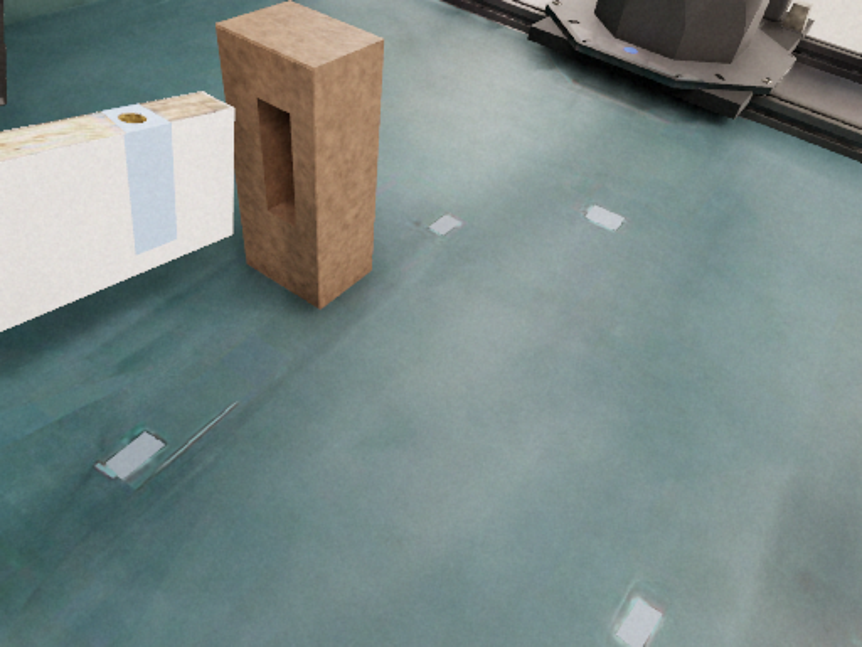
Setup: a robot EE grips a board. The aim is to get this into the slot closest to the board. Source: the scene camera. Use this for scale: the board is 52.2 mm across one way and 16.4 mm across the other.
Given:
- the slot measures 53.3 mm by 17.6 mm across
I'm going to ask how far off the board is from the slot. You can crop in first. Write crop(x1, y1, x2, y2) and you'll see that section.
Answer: crop(0, 0, 400, 400)
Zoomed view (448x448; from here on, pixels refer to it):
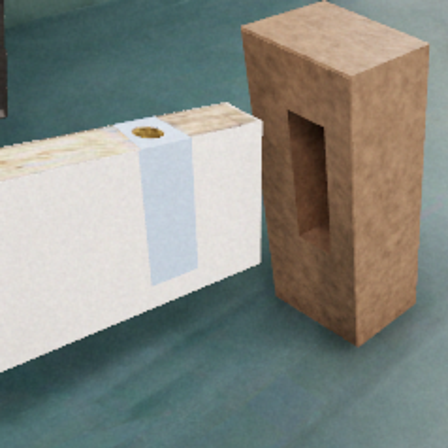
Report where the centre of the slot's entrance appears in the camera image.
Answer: [310, 186]
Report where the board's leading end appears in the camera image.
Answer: [244, 187]
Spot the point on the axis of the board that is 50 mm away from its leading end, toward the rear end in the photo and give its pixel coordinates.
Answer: [106, 230]
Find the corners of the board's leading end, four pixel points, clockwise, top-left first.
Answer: [226, 102], [262, 121], [260, 263], [228, 243]
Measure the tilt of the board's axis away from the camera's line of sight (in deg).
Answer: 54°
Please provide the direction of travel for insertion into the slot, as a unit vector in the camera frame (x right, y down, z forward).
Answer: [0.58, -0.54, 0.62]
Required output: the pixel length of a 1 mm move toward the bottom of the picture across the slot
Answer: 2.9
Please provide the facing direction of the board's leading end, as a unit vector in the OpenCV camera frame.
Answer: [0.55, -0.43, 0.72]
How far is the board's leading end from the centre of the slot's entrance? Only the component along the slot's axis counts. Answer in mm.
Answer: 25 mm
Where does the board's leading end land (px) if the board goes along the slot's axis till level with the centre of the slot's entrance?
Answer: [298, 160]
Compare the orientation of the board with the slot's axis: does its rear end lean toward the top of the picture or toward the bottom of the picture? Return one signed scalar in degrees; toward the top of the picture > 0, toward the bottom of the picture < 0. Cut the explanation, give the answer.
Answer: 7
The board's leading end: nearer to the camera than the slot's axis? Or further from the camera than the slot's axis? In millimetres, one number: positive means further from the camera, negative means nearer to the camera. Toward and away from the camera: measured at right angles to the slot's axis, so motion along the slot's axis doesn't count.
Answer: -1
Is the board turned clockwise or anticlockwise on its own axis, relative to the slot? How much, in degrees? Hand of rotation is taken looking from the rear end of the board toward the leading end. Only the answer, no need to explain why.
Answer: Clockwise, 1°
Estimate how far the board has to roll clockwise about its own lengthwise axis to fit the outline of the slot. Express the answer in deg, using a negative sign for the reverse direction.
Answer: -1
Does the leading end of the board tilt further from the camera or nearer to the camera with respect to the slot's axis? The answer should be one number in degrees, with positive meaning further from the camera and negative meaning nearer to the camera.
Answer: 6
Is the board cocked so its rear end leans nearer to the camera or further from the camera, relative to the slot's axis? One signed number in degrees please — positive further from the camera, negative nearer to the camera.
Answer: -6
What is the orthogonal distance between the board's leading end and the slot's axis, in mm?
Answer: 10 mm
